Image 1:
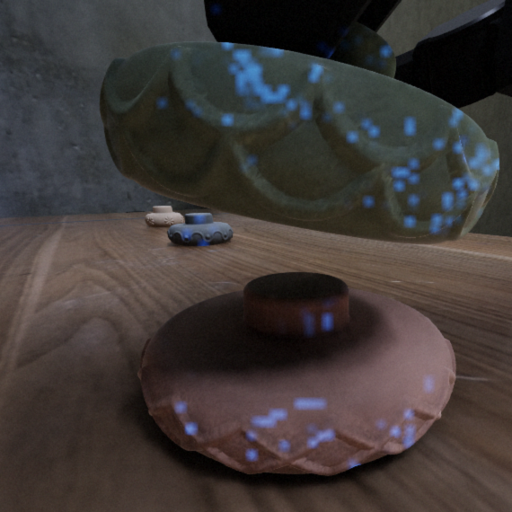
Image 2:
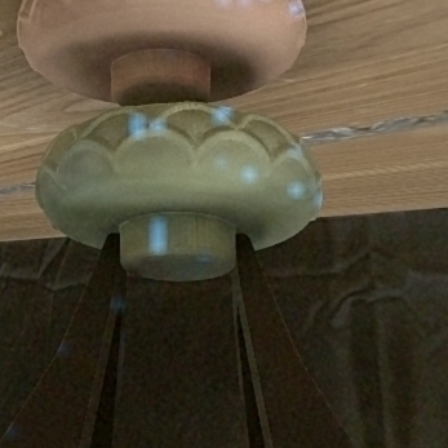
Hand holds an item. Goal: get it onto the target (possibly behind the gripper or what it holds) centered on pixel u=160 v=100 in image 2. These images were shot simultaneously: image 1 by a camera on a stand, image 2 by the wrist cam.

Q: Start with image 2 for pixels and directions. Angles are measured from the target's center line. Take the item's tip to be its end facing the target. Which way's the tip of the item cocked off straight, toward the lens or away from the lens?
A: Away

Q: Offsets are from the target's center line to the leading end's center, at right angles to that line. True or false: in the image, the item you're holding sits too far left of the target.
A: False
